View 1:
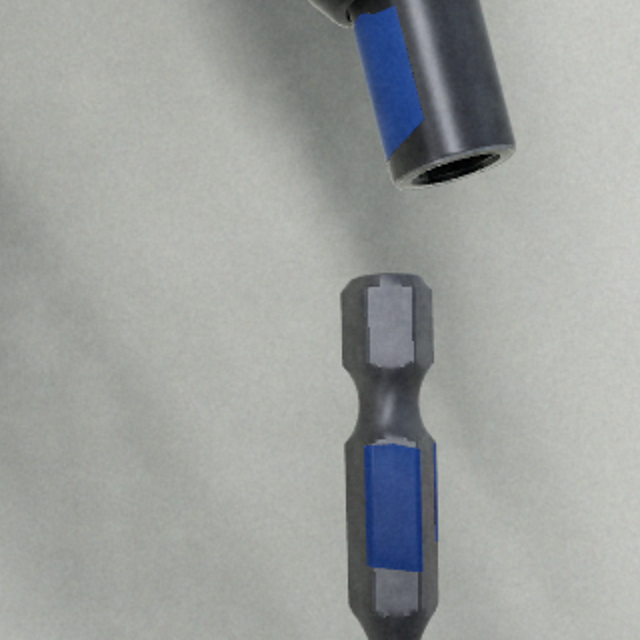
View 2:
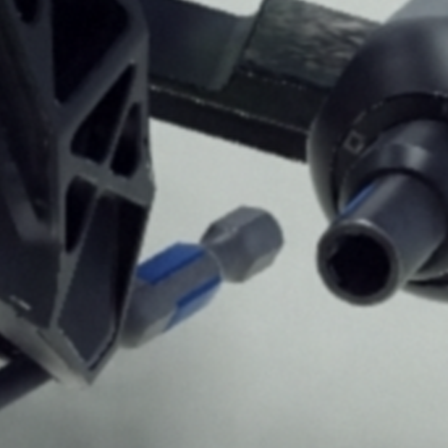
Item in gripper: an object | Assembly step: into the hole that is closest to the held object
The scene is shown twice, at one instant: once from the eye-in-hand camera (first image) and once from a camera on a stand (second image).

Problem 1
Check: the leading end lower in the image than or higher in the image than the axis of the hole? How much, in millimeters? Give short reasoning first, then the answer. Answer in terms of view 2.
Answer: Leading end at (262, 232), hole at (358, 264)
Gap along the axis ≈ 7.5 mm
Pushed straight in, it lands at (286, 208)
Its miss has a component of 49.0 px toward the top of the picture
Scale that way ≈ 8.61 px/mm
Offset = 49.0 / 8.61 = 5.7 mm
Final answer: Higher, 5.7 mm

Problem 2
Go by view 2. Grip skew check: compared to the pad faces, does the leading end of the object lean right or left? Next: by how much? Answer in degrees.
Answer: Right, 1°

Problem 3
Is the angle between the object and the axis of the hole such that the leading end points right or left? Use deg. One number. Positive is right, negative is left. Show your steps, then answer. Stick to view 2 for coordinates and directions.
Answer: Leading end at (262, 232)
30 mm back along its center line: (92, 334)
If it were straight, that would be at (152, 337)
The difference has a component of 63.9 px left
At about 9.53 px/mm, that's 63.9 / 9.53 = 6.7 mm
Its tail end leans asin(6.7 / 30) = 13° that way, so its leading end points right
Final answer: 13

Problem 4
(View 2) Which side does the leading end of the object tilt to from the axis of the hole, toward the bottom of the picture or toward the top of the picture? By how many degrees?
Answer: Up, 2°
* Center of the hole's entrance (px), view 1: (455, 169)
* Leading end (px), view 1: (385, 277)
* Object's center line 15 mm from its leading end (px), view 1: (390, 471)
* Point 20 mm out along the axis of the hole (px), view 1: (516, 410)
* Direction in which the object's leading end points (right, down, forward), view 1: [-0.03, -1.00, -0.08]
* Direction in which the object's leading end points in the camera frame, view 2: [0.48, -0.36, 0.80]
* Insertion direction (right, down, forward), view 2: [0.28, -0.37, 0.89]
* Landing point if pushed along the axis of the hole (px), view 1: (361, 181)

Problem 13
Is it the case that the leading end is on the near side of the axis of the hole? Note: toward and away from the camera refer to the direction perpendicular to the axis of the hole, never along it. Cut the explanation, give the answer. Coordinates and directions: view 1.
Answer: Yes

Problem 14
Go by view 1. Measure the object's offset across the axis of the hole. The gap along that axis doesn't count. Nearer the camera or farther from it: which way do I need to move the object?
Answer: Farther from it.
